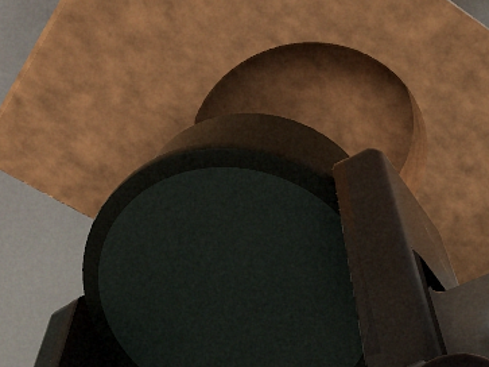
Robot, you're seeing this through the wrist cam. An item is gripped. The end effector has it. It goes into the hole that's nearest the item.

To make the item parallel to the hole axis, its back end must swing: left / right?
right

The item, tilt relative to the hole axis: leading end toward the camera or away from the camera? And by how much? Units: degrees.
4° away

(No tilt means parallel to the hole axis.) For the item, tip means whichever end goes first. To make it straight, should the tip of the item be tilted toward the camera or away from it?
The tip should be tilted 4° toward the camera.

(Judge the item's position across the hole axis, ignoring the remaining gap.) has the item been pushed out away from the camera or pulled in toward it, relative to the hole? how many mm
pushed out away from the camera, 8 mm

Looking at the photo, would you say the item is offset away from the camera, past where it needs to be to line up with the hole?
Yes

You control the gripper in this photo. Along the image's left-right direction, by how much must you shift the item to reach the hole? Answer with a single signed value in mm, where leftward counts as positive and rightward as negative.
-10 mm

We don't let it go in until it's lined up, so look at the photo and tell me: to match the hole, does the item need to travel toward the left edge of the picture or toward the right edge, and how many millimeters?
Toward the right edge, 10 mm
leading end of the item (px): (255, 231)
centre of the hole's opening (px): (308, 158)
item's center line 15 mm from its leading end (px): (240, 278)
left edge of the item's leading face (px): (135, 231)
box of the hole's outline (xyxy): [188, 42, 427, 259]
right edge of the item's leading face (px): (382, 230)
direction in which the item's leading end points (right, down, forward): [0.12, -0.32, 0.94]
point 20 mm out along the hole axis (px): (317, 213)
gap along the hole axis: 11 mm
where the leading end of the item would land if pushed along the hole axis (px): (256, 200)
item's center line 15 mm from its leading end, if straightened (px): (255, 283)
